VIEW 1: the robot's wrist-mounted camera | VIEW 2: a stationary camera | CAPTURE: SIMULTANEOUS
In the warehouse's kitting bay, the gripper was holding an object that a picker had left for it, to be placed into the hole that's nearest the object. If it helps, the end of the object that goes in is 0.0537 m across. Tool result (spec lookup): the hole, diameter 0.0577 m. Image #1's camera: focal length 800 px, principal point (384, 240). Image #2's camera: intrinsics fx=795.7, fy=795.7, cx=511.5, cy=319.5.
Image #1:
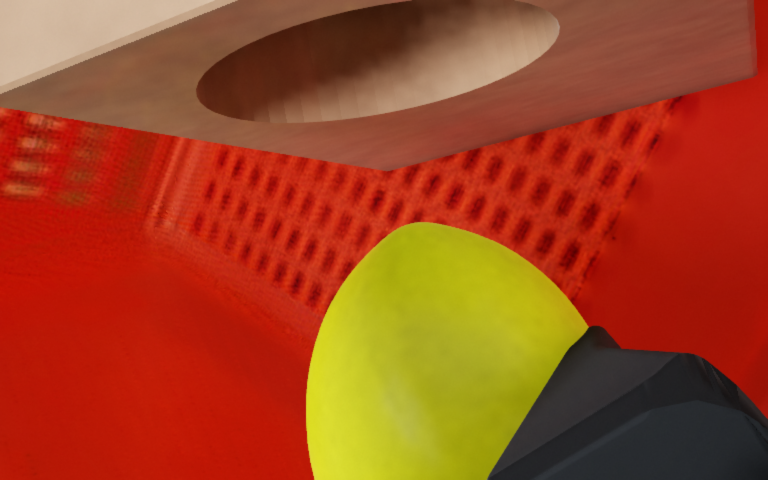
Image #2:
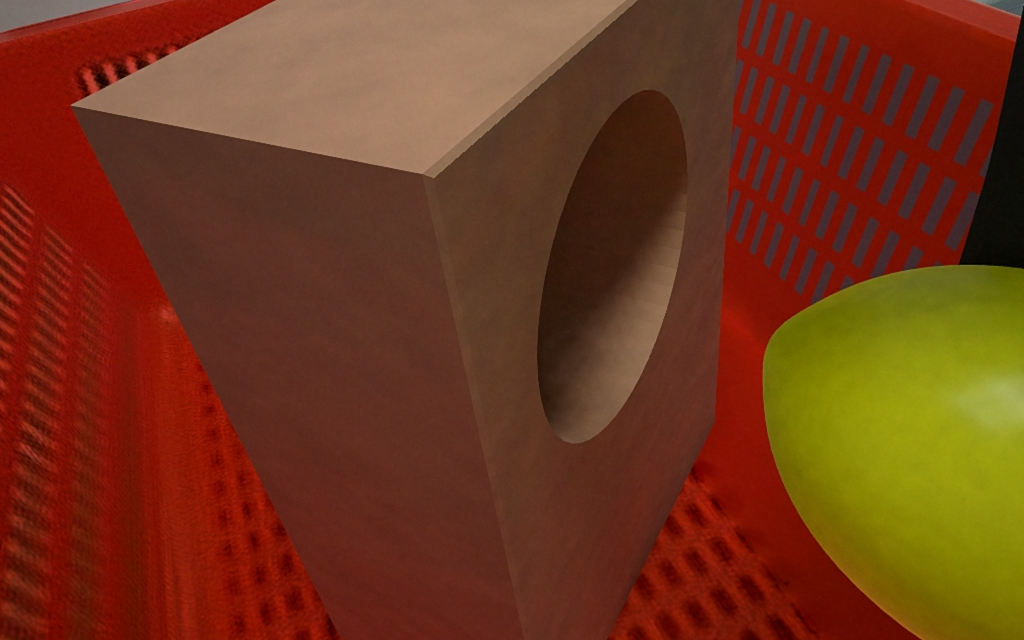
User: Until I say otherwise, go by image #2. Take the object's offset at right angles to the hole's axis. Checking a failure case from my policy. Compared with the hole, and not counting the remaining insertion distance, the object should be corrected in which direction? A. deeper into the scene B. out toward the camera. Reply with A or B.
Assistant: B
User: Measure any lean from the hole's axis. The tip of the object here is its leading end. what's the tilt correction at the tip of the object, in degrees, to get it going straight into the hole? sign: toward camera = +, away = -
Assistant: -9.6°
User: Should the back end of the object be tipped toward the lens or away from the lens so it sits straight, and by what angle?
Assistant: Toward the lens, 9.6°
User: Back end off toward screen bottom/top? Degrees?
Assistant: Toward screen bottom, 14.7°
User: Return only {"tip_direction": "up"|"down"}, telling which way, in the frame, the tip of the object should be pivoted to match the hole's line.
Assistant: {"tip_direction": "down"}
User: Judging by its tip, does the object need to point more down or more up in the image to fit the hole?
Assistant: down
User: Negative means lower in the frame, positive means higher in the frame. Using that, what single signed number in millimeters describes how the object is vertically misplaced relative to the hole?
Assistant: -4.6 mm
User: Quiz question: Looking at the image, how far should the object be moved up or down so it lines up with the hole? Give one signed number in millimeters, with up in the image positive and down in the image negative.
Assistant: +4.6 mm
